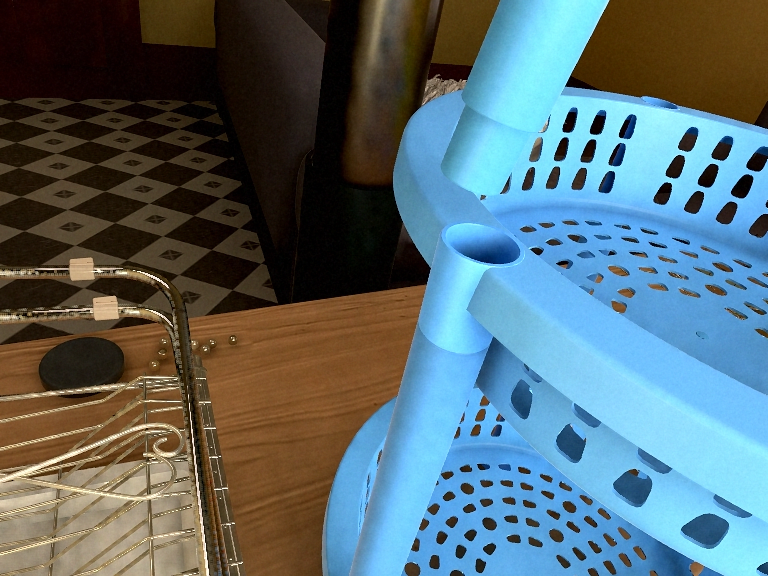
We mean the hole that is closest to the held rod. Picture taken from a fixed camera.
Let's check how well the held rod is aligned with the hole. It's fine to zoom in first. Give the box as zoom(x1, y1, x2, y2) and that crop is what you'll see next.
zoom(260, 0, 630, 370)
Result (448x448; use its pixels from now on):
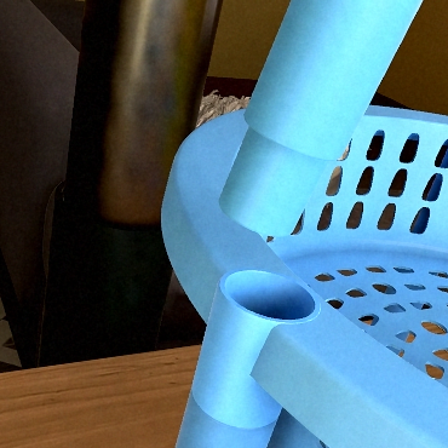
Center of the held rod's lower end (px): (254,217)
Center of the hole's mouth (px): (269,293)
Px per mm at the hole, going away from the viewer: 2.2
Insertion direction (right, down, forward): [-0.17, 0.80, 0.57]
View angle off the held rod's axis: 71°
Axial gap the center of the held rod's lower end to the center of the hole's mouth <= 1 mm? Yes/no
No
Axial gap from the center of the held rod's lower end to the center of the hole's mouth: 13.1 mm
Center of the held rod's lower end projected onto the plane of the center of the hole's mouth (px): (239,270)
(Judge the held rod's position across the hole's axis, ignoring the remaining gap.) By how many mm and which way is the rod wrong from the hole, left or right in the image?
7.9 mm left
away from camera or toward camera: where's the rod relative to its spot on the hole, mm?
away from camera, 6.7 mm
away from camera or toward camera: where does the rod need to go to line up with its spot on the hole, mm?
toward camera, 6.7 mm
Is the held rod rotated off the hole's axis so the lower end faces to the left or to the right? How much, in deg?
8° left
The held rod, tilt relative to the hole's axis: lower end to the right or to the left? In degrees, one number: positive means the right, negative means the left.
-8
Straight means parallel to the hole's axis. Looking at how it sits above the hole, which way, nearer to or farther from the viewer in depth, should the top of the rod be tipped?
Toward the viewer
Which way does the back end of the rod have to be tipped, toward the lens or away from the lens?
Toward the lens
